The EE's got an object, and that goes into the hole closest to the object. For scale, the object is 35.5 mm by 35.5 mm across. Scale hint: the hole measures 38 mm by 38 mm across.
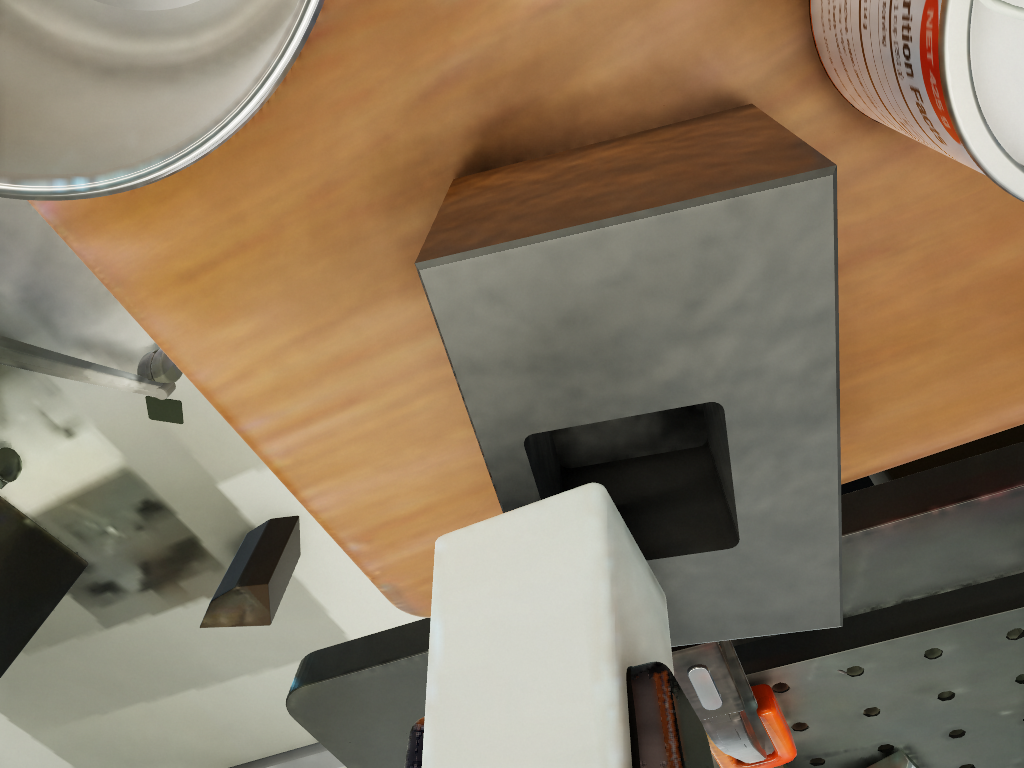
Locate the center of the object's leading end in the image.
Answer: (552, 567)
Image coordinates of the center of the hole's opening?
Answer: (635, 494)
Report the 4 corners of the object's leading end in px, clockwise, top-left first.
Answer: (431, 535), (600, 475), (668, 596), (513, 642)
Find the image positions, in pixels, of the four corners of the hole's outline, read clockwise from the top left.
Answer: (520, 436), (723, 399), (740, 547), (563, 572)
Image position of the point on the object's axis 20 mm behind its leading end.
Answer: (555, 654)
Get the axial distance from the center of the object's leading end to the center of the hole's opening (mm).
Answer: 9.1 mm
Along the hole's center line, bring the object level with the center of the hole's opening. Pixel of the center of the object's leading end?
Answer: (552, 534)
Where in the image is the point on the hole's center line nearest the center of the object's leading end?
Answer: (640, 526)
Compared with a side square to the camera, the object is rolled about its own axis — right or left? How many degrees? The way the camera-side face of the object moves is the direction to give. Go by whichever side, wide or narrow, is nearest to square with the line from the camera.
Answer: left, 24°
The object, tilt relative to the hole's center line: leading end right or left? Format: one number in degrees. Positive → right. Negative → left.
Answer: -1
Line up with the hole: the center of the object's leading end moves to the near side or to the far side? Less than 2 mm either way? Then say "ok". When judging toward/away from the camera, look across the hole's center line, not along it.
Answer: near side
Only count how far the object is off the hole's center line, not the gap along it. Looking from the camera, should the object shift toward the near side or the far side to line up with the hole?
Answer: Near side
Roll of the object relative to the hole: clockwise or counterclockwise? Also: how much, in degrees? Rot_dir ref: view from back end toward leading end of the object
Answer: counterclockwise, 12°
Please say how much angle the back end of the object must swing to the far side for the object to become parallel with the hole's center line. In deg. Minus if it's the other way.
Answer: -1
